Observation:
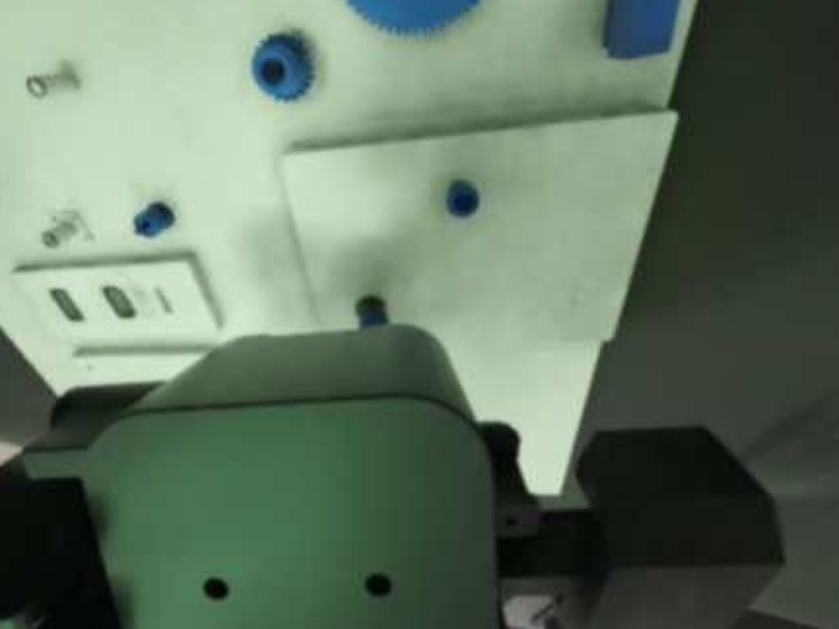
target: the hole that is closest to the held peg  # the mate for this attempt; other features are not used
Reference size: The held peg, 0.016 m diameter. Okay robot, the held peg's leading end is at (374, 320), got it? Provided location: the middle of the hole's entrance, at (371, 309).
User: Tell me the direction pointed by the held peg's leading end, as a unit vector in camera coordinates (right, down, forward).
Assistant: [0.02, -0.64, 0.77]

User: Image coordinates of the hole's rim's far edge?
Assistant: (369, 322)

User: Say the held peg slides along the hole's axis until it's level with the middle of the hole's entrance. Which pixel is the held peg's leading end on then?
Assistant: (374, 316)

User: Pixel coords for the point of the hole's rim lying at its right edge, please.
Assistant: (387, 312)

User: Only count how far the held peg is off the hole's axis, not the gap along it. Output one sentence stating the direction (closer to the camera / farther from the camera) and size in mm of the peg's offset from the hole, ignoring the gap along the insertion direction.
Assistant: The peg is 3.8 mm farther from the camera.

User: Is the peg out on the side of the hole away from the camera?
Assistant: Yes
